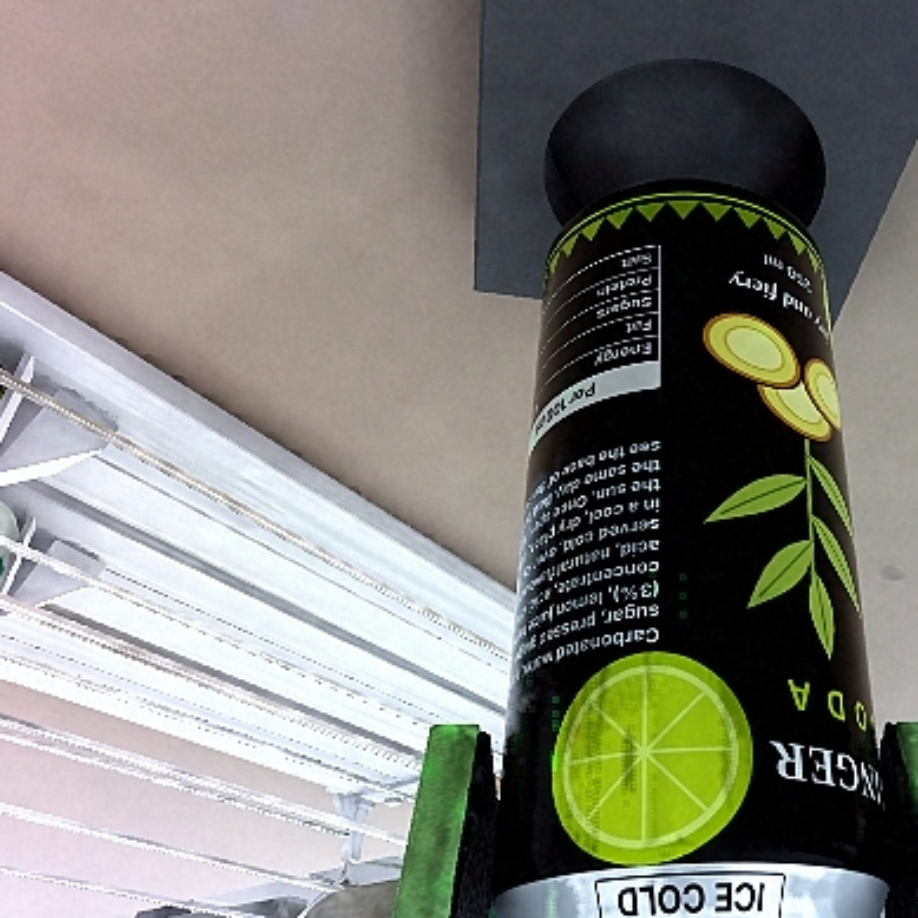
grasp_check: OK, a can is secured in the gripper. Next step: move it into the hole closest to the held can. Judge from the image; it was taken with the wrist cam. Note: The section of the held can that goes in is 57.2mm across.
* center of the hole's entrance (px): [685, 184]

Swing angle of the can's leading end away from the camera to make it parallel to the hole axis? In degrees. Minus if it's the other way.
3.4

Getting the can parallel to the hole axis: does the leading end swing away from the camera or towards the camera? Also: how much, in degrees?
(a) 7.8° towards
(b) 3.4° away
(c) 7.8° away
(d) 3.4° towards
b
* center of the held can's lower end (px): [685, 257]
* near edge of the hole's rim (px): [684, 58]
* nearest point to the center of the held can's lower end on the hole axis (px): [685, 219]

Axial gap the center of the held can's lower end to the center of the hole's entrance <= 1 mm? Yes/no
no
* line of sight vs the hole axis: 39.6°

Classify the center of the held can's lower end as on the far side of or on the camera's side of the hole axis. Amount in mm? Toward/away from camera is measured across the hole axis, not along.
10 mm to the far side

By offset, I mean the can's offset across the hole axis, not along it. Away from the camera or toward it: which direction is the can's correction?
Toward the camera.
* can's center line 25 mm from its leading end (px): [686, 352]
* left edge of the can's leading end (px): [571, 258]
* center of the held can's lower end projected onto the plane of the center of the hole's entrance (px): [684, 222]
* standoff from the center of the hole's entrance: 11 mm
